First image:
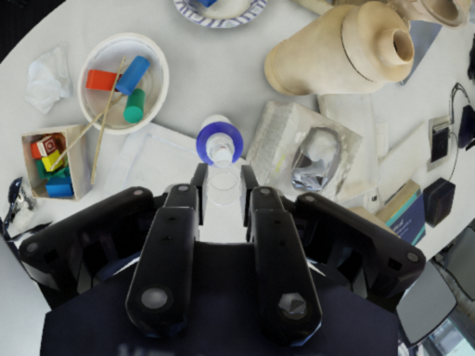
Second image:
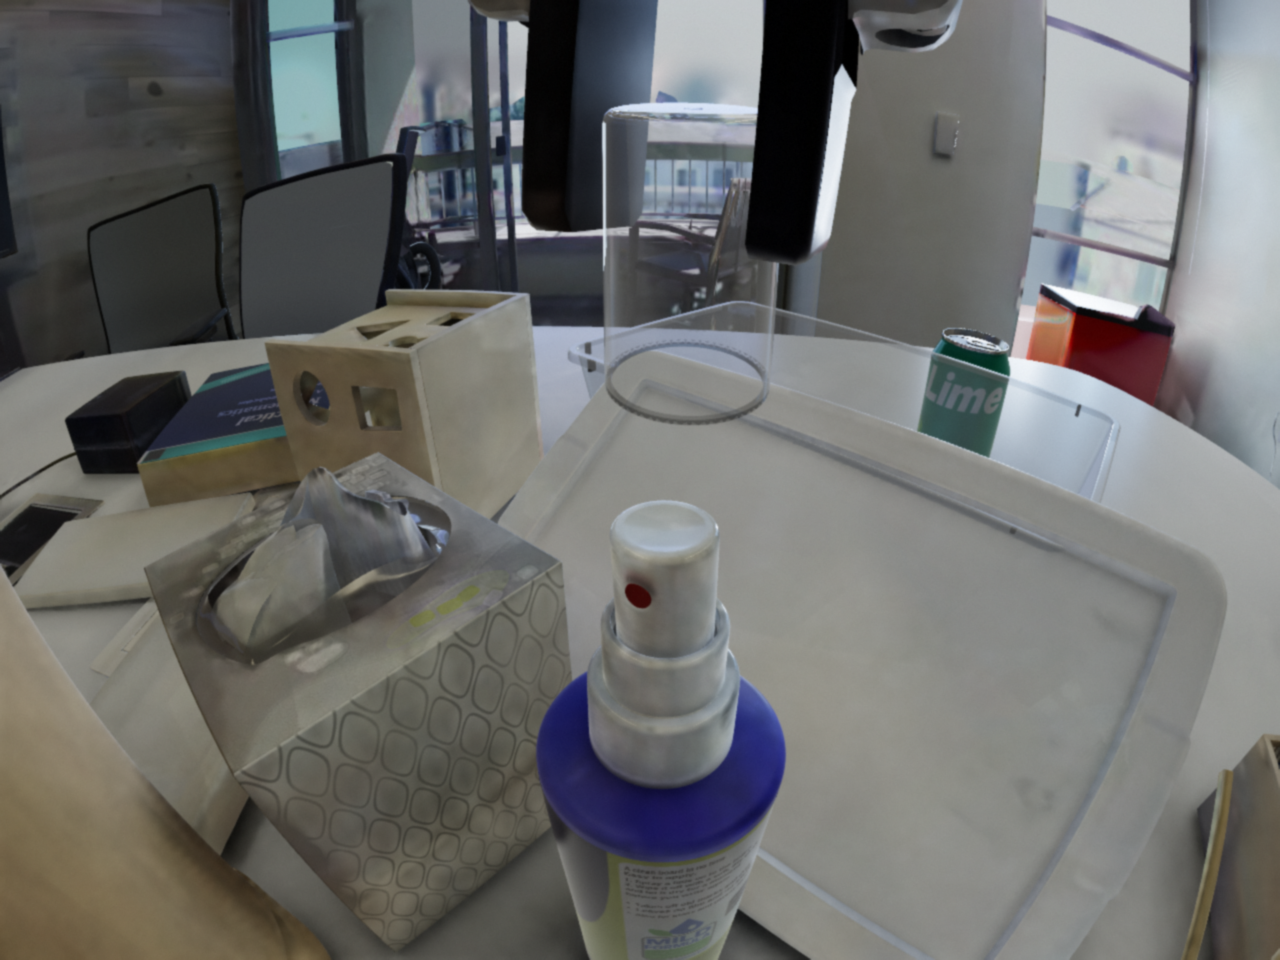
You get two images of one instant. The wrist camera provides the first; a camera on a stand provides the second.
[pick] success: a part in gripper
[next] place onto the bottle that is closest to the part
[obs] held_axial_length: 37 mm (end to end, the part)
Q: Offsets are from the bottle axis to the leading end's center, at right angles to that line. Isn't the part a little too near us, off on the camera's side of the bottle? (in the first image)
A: No
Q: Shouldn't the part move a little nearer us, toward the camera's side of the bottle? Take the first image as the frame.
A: Yes
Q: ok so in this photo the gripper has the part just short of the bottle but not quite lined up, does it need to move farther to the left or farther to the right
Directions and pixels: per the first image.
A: farther to the right
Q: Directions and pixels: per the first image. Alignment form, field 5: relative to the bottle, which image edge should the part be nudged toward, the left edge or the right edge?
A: Right edge
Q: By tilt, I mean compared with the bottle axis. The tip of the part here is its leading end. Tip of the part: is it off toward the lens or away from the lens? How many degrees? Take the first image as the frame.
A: Away from the lens, 8°
